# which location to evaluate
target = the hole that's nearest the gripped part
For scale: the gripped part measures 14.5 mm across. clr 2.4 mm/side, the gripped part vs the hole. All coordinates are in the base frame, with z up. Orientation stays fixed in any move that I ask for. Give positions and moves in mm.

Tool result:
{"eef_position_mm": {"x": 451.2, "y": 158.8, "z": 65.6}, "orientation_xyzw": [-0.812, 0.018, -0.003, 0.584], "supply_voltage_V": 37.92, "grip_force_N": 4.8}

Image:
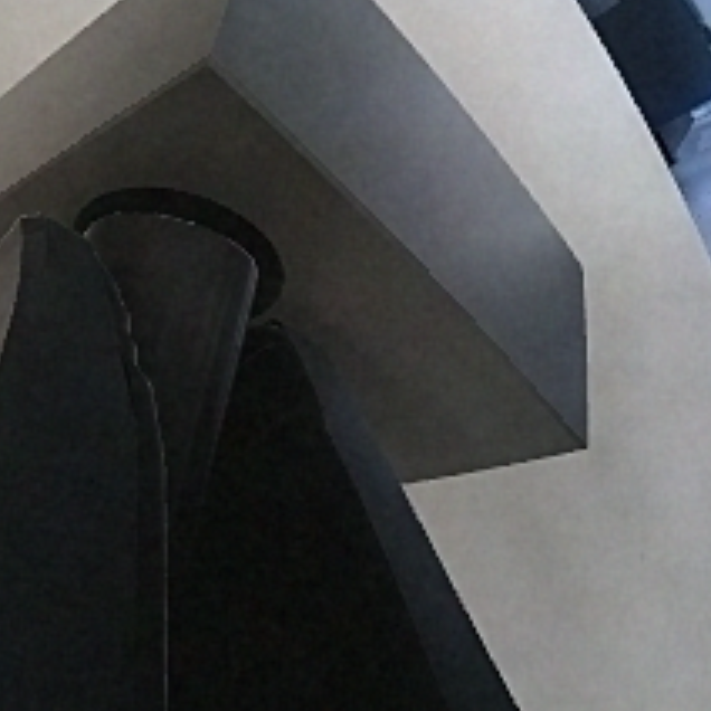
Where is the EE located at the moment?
{"x": 451.2, "y": 158.8, "z": 65.6}
